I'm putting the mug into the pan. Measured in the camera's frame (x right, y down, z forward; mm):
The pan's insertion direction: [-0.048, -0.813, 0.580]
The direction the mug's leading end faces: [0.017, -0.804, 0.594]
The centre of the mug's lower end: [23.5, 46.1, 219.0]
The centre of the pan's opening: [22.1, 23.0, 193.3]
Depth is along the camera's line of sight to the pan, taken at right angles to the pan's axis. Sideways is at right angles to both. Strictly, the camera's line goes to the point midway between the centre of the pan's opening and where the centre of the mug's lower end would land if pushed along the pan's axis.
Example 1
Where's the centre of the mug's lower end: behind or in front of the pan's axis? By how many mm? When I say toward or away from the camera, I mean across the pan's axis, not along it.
34.2 mm behind

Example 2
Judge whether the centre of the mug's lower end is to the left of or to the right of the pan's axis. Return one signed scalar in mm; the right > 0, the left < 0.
-3.7

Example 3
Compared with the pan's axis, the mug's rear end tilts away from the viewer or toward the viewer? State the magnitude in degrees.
2° toward

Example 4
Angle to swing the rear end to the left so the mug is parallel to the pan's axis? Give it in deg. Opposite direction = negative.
-4
